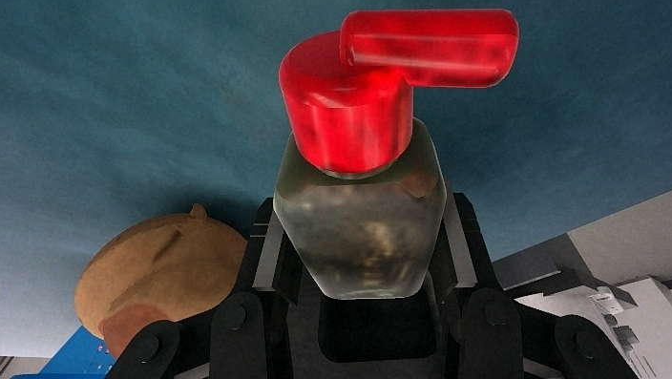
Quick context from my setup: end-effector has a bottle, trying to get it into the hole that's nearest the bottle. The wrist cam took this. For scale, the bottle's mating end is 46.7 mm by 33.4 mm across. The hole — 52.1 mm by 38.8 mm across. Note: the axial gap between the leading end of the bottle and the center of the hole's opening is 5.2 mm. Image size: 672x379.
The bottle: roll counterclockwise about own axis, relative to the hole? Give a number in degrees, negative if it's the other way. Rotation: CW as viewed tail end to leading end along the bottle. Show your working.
Across its leading end, its midline runs from (326, 264) to (415, 261)
Matched to the hole, that would run from (326, 265) to (415, 260)
So it's rolled about 2° clockwise
=> -2
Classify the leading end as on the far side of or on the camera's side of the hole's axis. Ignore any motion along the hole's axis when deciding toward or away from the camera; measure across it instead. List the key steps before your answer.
Leading end at (370, 263), hole at (377, 306)
Gap along the axis ≈ 5.2 mm
Pushed straight in, it lands at (371, 267)
Its miss has a component of 39.0 px away from the camera
Scale that way ≈ 2.21 px/mm
Offset = 39.0 / 2.21 = 17.6 mm
=> far side
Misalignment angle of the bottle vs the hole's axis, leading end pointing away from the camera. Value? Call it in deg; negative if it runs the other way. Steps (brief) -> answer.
Leading end at (370, 263)
50 mm back along its center line: (362, 202)
If it were straight, that would be at (353, 201)
The difference has a component of 2.7 px towards the camera
At about 2.44 px/mm, that's 2.7 / 2.44 = 1.1 mm
Its tail end leans asin(1.1 / 50) = 1° that way, so its leading end points away from the camera
=> 1
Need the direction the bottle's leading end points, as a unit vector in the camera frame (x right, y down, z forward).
[0.07, 0.66, 0.75]
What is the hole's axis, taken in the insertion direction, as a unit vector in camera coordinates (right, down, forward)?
[0.13, 0.66, 0.74]
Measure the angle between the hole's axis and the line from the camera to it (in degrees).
15
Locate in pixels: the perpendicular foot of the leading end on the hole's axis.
(376, 303)
